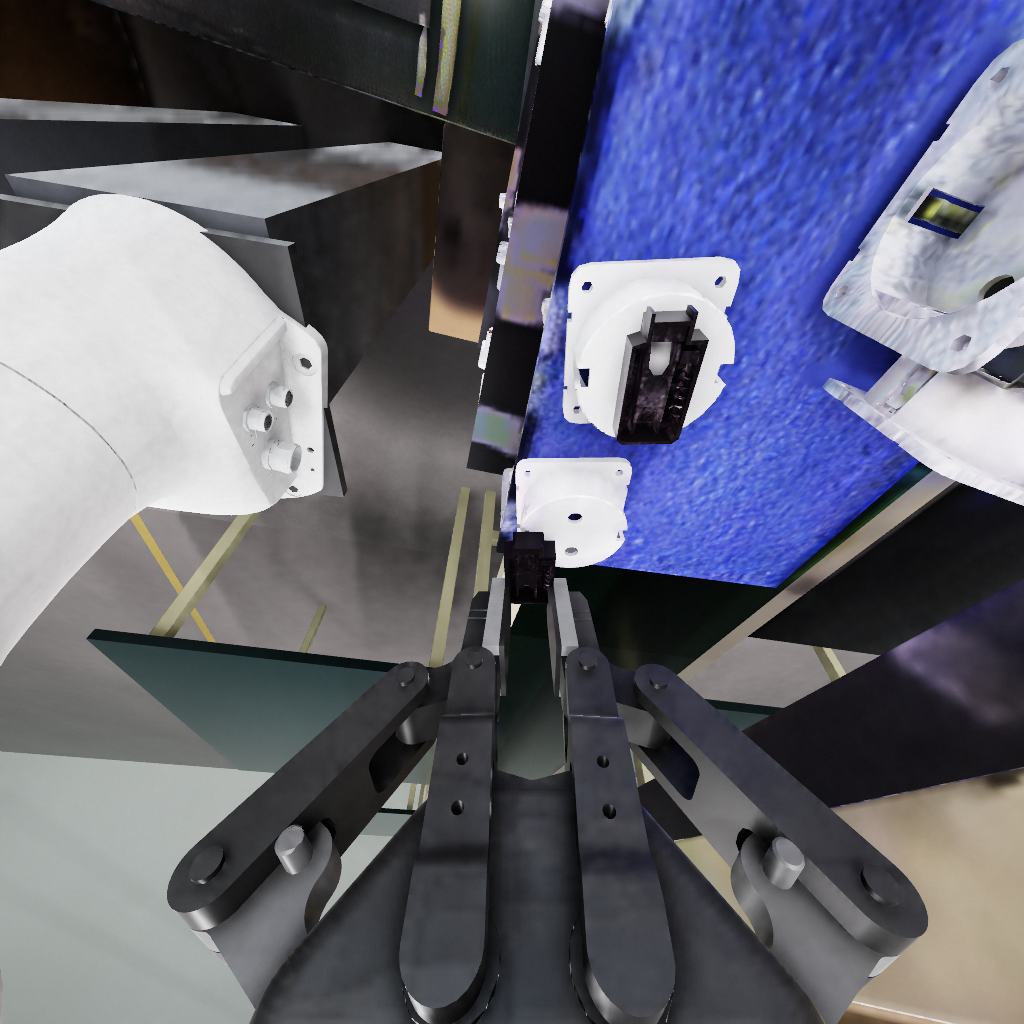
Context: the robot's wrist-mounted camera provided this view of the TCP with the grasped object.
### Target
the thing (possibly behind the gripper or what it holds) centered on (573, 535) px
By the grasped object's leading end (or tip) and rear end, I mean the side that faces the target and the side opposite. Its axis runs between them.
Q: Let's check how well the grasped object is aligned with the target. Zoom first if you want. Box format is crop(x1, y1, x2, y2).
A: crop(320, 340, 670, 690)
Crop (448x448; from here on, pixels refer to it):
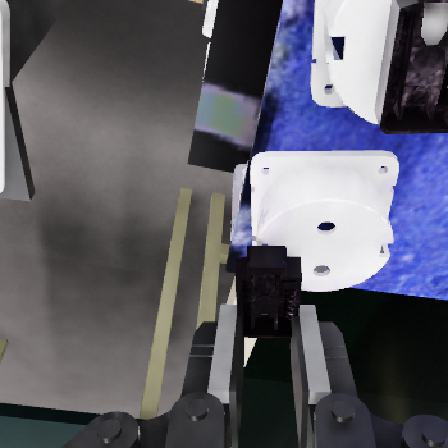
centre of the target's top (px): (323,250)
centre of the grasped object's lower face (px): (267,284)
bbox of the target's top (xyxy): [257, 199, 394, 292]
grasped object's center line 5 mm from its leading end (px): (267,298)
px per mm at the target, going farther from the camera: 2.2
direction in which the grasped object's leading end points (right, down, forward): [0.03, -0.71, 0.71]
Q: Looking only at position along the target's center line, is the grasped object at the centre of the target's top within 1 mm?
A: no
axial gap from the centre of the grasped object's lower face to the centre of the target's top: 12 mm
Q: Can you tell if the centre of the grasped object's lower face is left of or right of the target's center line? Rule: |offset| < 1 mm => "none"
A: left
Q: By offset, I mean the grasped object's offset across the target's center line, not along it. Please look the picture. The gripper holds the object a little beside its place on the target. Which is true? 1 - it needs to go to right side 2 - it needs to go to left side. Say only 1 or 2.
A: 1
